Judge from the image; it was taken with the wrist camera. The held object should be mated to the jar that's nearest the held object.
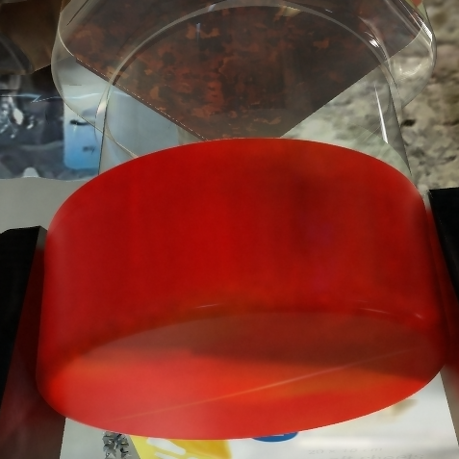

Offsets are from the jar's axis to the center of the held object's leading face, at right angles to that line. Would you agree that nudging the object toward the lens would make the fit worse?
Yes
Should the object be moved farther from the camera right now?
Yes
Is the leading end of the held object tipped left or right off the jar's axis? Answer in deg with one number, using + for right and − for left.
-0.5
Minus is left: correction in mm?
2.9 mm
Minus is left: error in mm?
-2.9 mm
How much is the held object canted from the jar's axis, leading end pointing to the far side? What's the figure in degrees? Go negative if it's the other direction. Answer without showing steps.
-6.0
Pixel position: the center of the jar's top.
(255, 224)
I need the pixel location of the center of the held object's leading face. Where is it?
(238, 247)
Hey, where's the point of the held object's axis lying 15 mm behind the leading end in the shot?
(245, 340)
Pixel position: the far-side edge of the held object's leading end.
(245, 320)
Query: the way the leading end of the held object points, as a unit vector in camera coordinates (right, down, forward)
[-0.08, -0.86, 0.51]
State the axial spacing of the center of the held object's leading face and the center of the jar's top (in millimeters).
5.6
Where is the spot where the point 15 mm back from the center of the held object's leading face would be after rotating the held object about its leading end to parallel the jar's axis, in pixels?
(244, 335)
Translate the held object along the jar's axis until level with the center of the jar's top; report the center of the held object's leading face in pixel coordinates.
(236, 217)
